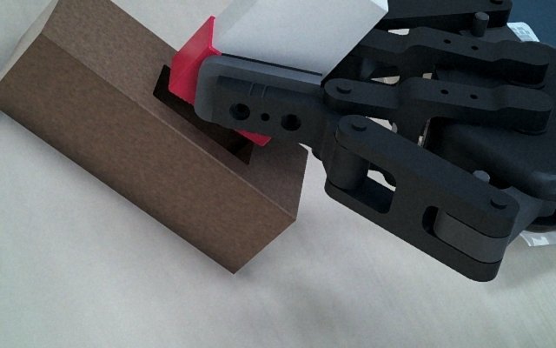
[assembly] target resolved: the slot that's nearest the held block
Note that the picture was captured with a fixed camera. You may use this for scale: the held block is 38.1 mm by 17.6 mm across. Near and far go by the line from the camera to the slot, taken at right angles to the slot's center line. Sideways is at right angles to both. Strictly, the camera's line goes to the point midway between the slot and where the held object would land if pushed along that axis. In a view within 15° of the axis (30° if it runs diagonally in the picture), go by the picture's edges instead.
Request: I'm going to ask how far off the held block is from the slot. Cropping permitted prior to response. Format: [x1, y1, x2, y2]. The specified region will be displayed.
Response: [80, 0, 360, 280]
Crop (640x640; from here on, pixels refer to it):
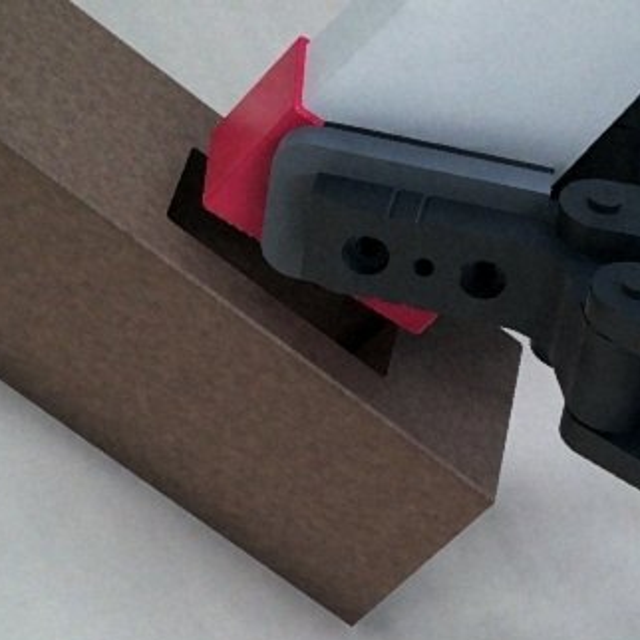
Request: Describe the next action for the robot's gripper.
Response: Twist the held block 9° clockwise, as seen from its tail end. Then push it straight in.
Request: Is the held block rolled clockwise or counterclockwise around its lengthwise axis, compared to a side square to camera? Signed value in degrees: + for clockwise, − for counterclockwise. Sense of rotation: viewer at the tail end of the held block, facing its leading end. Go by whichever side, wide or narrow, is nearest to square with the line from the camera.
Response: -24
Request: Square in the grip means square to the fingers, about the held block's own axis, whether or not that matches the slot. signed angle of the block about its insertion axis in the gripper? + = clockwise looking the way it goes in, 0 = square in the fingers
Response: -9°
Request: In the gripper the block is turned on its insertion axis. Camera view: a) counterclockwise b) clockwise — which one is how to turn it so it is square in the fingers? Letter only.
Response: b
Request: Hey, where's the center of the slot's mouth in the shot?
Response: (288, 261)
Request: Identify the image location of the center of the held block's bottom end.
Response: (314, 234)
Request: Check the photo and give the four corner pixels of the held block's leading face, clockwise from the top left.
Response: (210, 130), (420, 259), (418, 337), (201, 206)
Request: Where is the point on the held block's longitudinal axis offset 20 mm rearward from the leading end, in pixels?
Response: (399, 147)
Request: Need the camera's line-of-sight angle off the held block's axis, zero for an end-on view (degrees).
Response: 58
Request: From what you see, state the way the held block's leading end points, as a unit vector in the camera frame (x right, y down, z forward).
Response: [-0.62, 0.58, 0.53]
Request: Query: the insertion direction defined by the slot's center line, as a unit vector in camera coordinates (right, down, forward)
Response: [-0.63, 0.57, 0.52]
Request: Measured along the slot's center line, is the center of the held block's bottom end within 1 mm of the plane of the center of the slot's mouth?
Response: No
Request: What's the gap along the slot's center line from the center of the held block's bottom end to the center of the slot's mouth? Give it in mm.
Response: 6.3 mm
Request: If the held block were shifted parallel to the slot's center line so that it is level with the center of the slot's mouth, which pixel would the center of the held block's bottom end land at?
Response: (288, 260)
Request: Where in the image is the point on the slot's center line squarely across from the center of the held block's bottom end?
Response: (315, 235)
